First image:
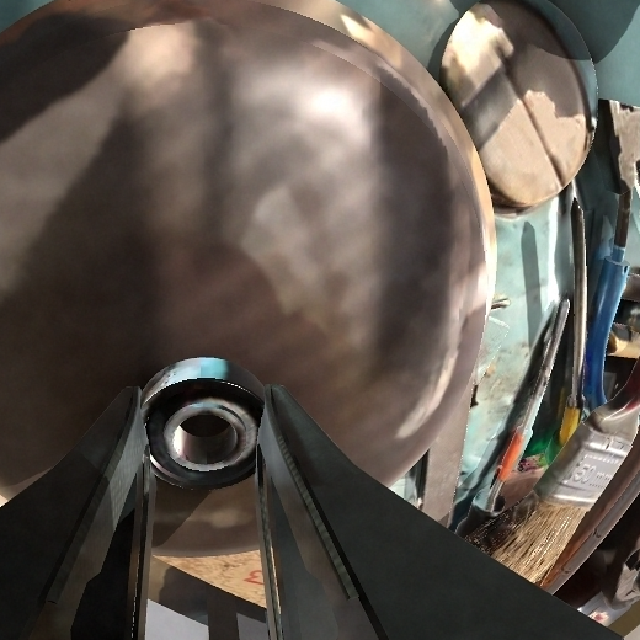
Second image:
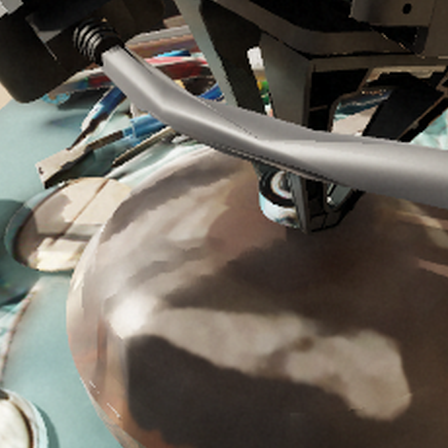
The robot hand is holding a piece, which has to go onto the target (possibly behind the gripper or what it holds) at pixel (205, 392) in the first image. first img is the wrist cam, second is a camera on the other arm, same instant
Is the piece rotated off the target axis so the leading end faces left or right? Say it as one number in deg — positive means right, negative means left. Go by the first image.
1.1
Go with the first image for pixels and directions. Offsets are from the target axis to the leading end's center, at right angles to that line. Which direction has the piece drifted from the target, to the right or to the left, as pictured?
It has drifted to the left.
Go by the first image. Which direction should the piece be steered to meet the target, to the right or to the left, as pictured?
It should be steered to the right.
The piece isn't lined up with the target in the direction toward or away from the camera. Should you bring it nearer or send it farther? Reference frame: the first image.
Nearer
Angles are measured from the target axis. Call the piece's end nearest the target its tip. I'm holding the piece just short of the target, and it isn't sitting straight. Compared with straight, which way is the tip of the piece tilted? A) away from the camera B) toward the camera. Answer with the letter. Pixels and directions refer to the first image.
A
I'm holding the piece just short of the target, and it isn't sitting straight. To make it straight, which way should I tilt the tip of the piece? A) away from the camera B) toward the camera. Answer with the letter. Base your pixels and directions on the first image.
B
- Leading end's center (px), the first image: (204, 414)
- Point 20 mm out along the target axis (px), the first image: (210, 453)
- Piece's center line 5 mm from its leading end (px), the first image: (204, 428)
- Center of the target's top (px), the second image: (294, 215)
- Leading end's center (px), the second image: (298, 201)
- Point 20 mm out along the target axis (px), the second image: (295, 171)
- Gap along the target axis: 6 mm
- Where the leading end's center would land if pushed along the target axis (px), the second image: (298, 215)
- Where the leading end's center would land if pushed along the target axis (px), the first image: (203, 397)
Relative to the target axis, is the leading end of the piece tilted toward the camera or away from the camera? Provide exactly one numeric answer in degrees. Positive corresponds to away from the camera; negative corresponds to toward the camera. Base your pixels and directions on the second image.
3.0
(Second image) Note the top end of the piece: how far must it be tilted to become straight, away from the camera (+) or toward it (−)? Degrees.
3.0°
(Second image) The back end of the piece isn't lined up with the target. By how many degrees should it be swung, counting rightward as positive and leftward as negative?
+2.2°
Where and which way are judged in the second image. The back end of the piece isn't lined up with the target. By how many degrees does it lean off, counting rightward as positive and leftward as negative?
-2.2°
